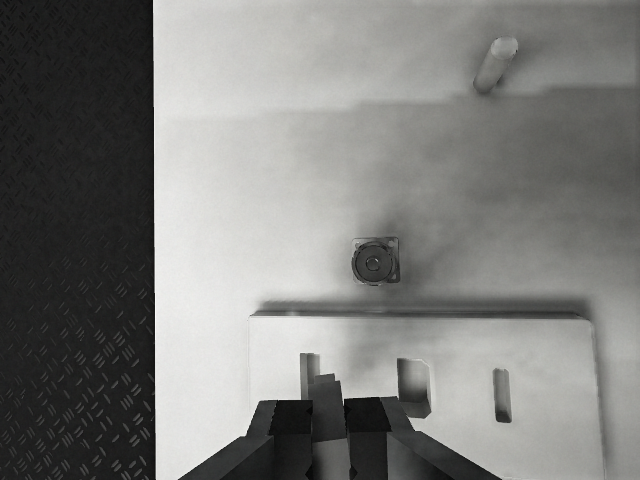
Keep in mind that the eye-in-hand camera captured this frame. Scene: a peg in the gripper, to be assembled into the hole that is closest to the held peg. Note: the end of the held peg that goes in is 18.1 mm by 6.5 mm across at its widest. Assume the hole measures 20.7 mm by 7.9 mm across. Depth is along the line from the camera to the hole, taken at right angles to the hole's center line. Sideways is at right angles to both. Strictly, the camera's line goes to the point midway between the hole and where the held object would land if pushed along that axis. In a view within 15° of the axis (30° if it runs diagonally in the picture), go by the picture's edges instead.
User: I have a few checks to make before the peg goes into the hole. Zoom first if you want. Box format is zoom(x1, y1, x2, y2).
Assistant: zoom(210, 280, 380, 450)
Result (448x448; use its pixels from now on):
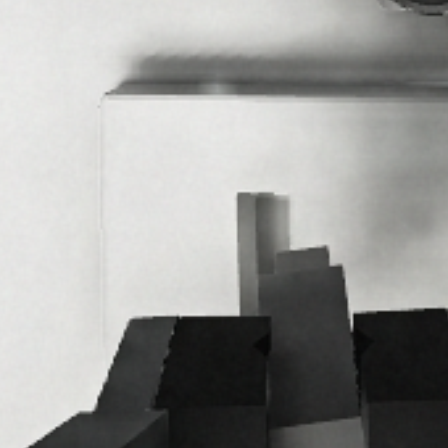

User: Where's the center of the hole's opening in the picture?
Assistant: (264, 267)

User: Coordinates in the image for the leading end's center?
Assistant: (311, 323)

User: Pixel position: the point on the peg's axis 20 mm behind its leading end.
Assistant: (316, 435)

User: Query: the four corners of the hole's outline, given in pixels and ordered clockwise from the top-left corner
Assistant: (235, 192), (289, 194), (294, 344), (240, 339)

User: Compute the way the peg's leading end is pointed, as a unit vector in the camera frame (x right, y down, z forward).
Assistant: [0.00, 0.03, 1.00]

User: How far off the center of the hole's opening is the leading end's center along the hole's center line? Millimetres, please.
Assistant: 14 mm

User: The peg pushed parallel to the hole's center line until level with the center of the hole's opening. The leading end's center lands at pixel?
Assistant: (330, 273)

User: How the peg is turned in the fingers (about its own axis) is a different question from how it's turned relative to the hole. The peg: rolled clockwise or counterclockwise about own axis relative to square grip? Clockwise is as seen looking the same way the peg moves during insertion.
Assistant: Counterclockwise

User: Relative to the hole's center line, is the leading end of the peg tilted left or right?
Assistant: Left

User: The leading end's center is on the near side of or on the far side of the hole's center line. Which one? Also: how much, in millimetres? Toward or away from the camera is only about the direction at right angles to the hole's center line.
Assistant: Near side, 4 mm

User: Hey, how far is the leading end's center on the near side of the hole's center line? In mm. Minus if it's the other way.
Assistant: +4

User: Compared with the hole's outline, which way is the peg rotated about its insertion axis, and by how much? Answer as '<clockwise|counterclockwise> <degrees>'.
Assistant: counterclockwise 6

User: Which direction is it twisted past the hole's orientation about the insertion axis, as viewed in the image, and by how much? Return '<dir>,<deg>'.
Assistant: counterclockwise,6

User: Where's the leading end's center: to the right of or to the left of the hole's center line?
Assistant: Right
